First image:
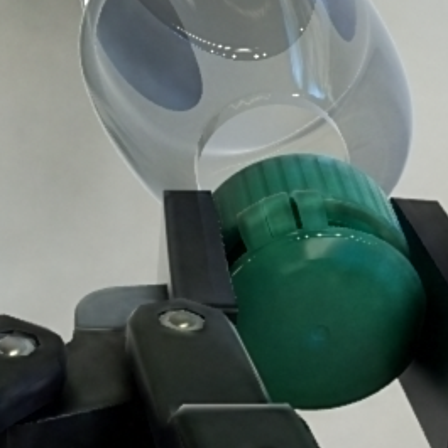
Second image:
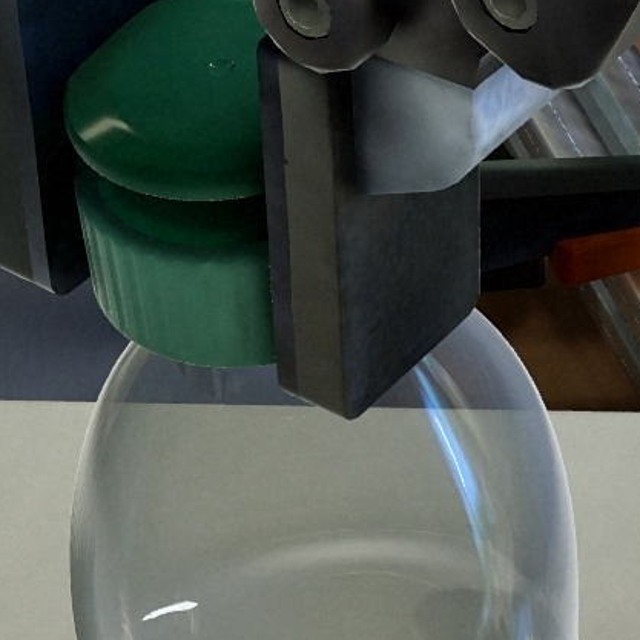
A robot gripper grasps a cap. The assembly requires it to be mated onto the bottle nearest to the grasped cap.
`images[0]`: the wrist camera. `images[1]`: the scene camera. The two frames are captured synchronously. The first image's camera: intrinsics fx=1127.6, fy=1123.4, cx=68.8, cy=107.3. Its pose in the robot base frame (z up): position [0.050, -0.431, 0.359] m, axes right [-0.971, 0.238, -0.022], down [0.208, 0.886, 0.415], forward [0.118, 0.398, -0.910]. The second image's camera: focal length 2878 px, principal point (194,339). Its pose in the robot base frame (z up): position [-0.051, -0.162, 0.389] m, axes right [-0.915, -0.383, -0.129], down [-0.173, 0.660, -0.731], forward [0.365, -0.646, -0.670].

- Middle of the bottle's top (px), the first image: (269,160)
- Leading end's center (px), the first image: (293,242)
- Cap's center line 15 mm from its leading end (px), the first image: (311,301)
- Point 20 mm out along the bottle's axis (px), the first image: (289,226)
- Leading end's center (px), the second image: (252,257)
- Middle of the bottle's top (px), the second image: (289,326)
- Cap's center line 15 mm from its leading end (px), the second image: (231,130)
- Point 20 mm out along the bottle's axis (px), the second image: (266,167)
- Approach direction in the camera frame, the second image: [0.13, 0.73, 0.67]
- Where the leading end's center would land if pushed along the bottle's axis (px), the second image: (270,371)
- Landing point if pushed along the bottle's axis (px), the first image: (279,194)
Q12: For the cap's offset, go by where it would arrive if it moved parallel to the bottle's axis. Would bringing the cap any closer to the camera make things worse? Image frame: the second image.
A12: Yes
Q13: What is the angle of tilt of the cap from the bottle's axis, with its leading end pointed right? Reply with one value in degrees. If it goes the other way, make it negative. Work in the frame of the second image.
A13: 0.4
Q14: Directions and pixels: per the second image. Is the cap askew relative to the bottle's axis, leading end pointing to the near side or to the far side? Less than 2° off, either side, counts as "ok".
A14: ok
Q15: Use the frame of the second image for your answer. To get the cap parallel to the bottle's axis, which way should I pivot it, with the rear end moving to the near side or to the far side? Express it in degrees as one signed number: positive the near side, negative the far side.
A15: -0.3
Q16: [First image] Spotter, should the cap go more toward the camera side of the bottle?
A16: Yes
